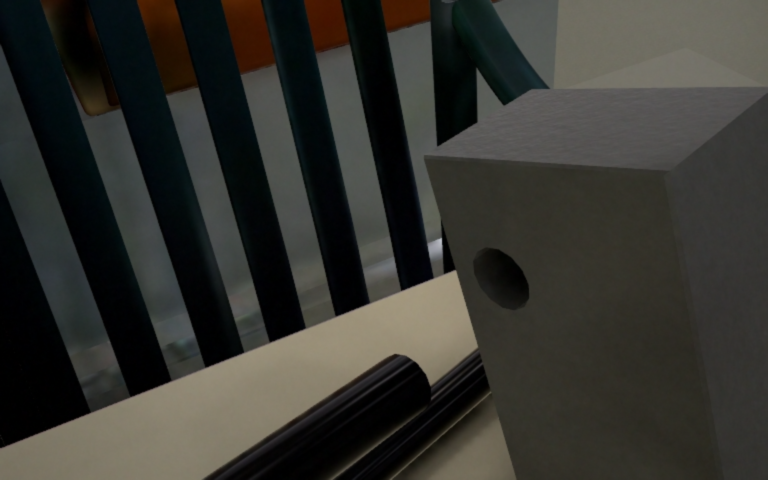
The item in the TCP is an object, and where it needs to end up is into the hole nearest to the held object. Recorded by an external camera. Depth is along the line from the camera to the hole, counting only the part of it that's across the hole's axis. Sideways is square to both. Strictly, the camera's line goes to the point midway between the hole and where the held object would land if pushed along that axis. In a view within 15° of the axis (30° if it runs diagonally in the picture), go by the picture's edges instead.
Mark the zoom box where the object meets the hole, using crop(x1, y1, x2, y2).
crop(230, 80, 630, 480)
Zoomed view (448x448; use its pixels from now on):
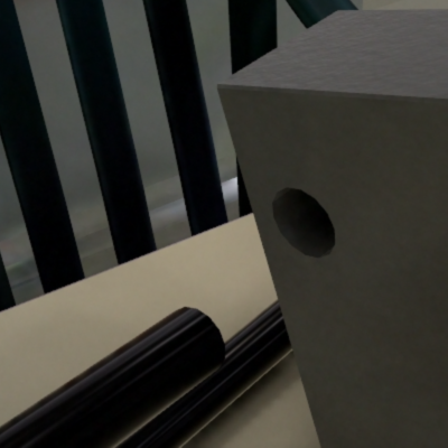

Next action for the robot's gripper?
Tilt the object's back end 3° toward the bottom of the picture and 12° away from the viewer, pivoting on its leading end. Shift the object 4.2 mm toward the top of the picture and 4.9 mm toward the viewer. Then guide it straight in.
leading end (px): (196, 339)
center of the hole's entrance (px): (303, 223)
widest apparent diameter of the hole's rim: 79 px
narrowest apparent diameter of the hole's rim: 48 px
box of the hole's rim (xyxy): [272, 187, 334, 257]
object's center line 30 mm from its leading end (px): (65, 432)
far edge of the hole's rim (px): (284, 238)
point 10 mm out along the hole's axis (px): (265, 252)
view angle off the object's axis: 49°
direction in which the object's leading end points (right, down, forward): [0.63, -0.33, 0.70]
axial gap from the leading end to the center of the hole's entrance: 27.9 mm
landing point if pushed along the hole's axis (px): (305, 252)
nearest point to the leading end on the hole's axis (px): (192, 308)
